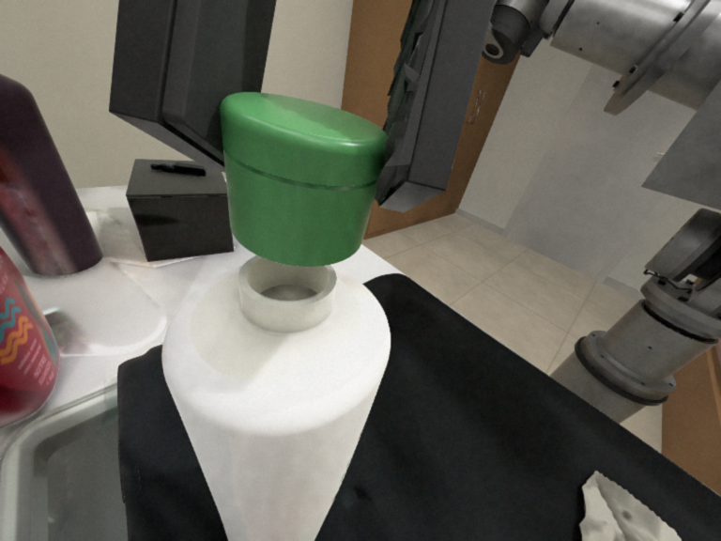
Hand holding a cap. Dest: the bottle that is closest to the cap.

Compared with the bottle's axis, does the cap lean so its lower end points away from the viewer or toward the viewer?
away
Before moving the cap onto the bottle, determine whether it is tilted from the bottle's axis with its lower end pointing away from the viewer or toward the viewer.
away
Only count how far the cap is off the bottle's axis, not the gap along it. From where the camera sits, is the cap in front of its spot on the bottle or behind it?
behind
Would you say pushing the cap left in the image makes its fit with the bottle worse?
No
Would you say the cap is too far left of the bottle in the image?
No
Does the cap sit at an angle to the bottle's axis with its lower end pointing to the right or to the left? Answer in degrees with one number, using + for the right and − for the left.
-2
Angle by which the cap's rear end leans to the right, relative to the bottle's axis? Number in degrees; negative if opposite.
2
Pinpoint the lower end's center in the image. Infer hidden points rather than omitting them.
[300, 226]
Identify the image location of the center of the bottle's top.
[289, 274]
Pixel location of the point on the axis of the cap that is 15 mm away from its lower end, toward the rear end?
[306, 167]
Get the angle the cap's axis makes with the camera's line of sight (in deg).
58
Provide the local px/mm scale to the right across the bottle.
3.7
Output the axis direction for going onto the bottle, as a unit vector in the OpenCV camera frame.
[-0.17, 0.81, 0.57]
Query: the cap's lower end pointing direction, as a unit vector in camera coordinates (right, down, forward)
[-0.23, 0.75, 0.62]
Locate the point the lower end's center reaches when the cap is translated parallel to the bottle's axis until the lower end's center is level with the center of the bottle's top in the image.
[298, 272]
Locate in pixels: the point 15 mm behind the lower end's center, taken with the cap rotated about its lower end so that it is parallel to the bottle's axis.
[303, 165]
